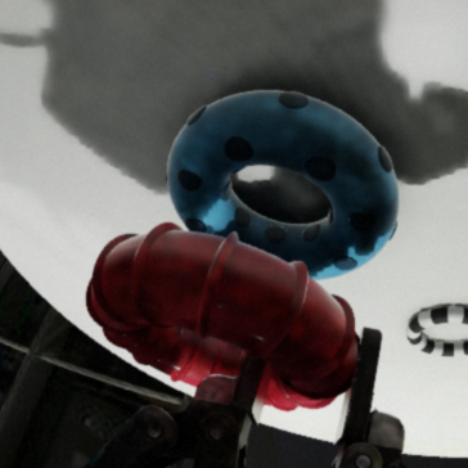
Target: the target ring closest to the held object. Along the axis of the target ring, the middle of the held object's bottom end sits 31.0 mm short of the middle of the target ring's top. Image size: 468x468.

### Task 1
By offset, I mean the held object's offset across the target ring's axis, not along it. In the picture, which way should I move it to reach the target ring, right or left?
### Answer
right

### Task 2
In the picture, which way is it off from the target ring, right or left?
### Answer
left

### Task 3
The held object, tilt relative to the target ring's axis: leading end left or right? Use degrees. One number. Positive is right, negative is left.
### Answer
1

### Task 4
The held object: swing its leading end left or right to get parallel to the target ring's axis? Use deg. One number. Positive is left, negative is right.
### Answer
1

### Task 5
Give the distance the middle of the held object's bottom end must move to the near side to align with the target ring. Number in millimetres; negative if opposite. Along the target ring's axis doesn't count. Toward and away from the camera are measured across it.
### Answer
8.9

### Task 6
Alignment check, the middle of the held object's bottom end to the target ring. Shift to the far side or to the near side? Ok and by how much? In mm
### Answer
8.9 mm to the near side
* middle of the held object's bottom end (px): [232, 299]
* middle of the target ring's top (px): [270, 225]
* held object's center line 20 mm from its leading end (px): [214, 347]
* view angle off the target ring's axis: 51°
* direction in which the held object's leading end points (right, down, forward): [0.24, -0.81, 0.54]
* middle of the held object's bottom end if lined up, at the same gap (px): [248, 292]
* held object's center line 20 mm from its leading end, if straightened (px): [215, 348]
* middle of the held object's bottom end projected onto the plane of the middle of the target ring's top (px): [254, 234]
